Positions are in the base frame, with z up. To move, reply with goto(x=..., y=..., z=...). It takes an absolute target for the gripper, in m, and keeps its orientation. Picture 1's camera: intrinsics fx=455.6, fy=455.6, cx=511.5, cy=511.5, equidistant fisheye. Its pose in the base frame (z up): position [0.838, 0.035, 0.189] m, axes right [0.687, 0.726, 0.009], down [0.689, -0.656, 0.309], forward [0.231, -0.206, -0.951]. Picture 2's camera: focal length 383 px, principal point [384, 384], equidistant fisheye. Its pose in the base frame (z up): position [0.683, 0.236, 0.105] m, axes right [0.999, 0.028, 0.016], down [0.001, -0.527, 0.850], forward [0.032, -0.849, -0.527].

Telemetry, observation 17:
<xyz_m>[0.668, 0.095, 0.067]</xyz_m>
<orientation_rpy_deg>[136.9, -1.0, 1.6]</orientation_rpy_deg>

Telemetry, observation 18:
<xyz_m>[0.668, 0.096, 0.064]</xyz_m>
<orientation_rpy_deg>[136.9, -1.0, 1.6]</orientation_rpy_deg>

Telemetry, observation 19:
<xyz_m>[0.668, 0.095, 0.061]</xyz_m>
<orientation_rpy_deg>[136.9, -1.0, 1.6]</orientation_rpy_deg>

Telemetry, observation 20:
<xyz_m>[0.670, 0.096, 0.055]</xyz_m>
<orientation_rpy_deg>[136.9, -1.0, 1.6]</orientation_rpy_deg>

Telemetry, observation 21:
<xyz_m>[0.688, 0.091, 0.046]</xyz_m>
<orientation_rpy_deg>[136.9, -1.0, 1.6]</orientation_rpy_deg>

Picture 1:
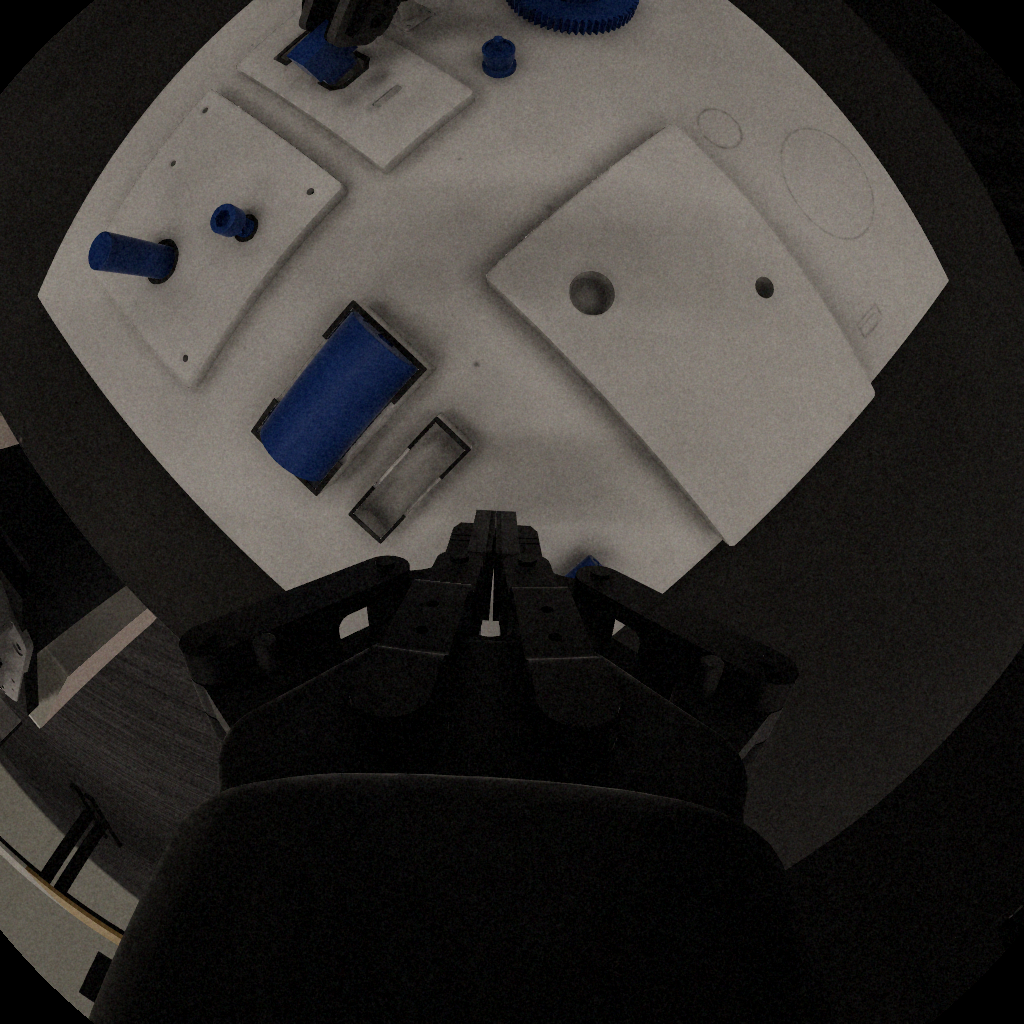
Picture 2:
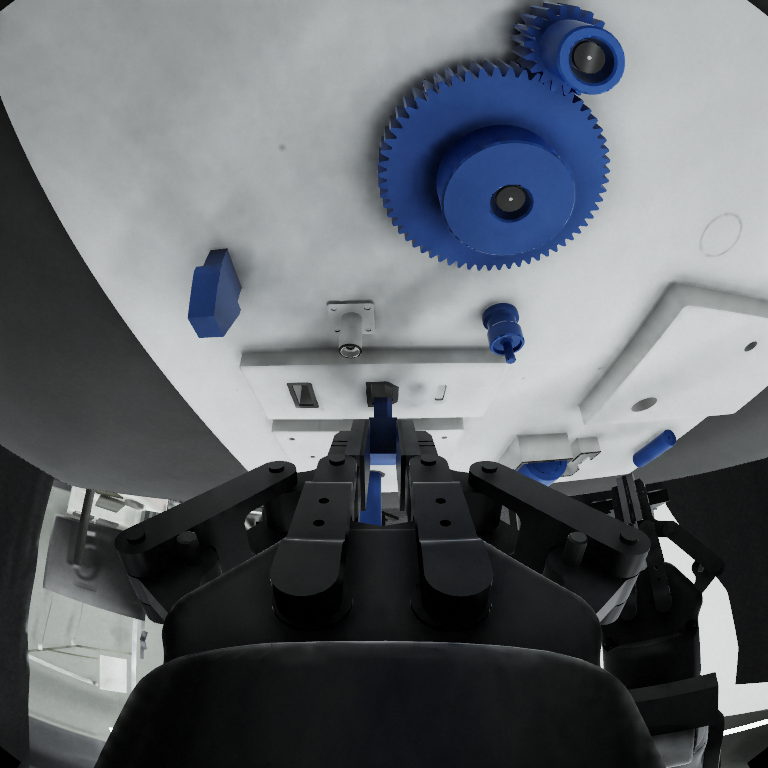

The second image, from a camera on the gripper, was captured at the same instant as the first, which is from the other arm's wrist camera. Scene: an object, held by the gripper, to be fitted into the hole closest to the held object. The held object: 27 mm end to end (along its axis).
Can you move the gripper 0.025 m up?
goto(x=0.688, y=0.091, z=0.071)

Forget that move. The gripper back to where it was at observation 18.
goto(x=0.668, y=0.096, z=0.064)

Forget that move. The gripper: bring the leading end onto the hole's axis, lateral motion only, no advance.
goto(x=0.688, y=0.093, z=0.046)
